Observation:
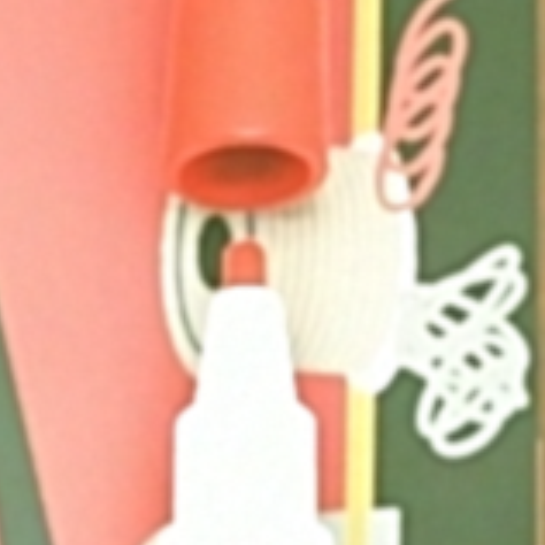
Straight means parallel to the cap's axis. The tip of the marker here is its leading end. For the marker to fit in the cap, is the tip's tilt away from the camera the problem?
Yes
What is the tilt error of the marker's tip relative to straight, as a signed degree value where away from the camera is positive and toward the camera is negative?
+4°
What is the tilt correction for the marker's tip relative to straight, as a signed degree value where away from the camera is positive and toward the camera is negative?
-4°
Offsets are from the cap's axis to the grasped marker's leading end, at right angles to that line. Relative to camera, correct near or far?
Near
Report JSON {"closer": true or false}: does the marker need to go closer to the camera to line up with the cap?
{"closer": true}
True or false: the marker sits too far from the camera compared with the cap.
True
